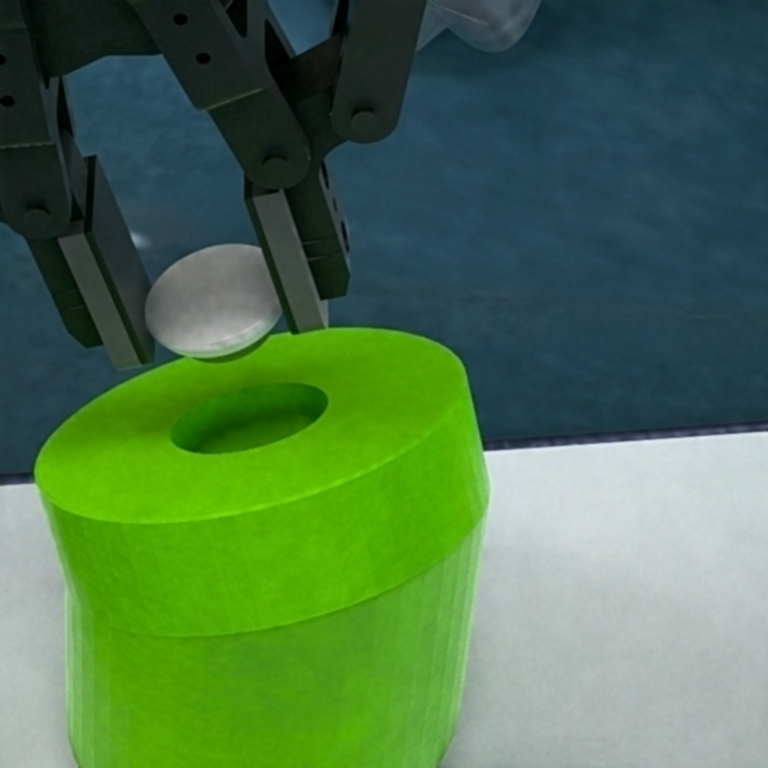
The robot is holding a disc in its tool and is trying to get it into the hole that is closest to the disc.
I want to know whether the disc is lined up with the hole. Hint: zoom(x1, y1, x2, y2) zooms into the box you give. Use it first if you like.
zoom(90, 260, 390, 560)
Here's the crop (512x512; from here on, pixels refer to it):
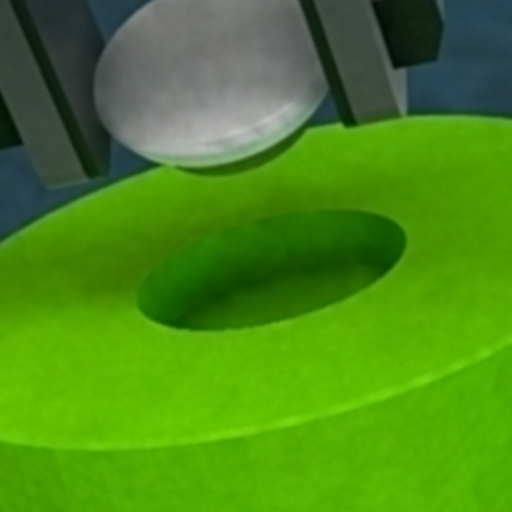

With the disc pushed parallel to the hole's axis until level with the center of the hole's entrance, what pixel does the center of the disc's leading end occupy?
[274, 269]

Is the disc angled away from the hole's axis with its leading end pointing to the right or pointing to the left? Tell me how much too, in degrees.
right, 5°

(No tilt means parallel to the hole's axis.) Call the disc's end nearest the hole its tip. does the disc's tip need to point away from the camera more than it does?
no

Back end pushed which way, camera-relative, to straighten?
Away from the camera.

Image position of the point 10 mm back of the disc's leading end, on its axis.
[210, 52]

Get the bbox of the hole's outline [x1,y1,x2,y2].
[136, 209, 406, 330]

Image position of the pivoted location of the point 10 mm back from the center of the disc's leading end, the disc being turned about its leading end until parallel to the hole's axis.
[214, 34]

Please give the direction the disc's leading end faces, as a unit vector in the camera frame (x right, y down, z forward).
[0.24, 0.68, 0.69]

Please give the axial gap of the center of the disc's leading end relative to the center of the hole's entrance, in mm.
19.5 mm

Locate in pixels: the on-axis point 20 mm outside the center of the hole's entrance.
[231, 110]

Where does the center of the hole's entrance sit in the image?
[271, 268]

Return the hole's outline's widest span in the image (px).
276 px

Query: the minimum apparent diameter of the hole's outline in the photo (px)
104 px

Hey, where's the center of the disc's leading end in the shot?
[235, 115]
